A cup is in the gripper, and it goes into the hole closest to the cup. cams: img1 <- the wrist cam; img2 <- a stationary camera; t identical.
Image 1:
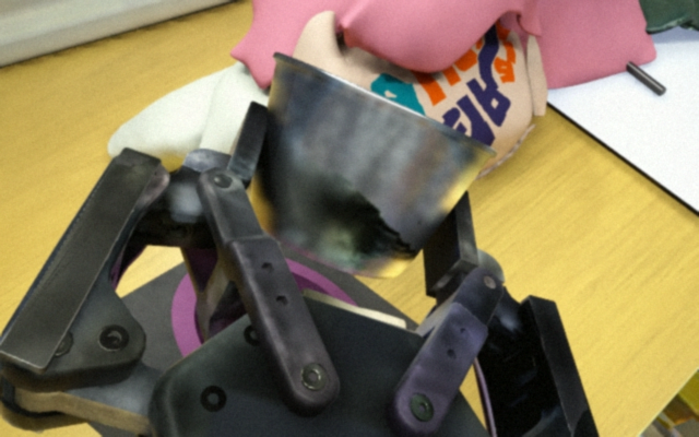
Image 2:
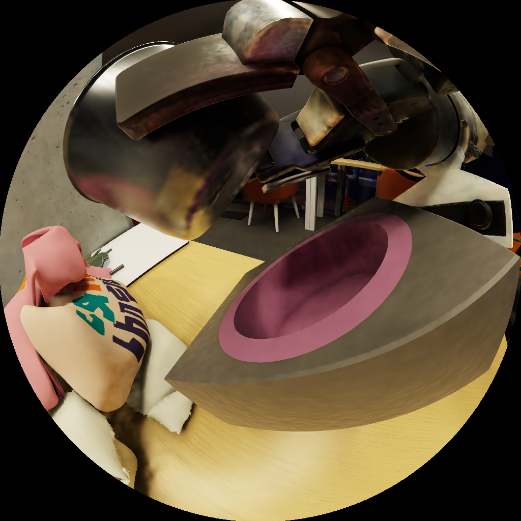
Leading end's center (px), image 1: (325, 241)
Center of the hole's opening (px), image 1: (285, 329)
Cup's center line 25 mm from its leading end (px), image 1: (353, 177)
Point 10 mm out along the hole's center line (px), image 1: (295, 312)
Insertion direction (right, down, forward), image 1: [-0.45, 0.75, 0.48]
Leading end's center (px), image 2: (236, 180)
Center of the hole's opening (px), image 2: (303, 269)
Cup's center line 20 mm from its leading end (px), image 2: (195, 154)
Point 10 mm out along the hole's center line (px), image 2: (290, 249)
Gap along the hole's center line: 44 mm
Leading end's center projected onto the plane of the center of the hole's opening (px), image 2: (302, 273)
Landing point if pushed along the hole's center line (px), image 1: (277, 323)
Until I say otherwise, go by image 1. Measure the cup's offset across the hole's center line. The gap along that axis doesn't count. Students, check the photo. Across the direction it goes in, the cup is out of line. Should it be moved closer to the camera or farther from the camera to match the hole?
Closer
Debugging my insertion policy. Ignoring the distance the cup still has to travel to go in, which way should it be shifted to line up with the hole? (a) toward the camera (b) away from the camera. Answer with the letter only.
a
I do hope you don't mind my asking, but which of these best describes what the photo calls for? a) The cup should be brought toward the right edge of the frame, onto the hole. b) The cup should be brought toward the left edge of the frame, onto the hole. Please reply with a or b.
a
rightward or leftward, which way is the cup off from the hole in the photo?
leftward
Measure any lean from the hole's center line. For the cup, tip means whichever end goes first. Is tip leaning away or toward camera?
toward
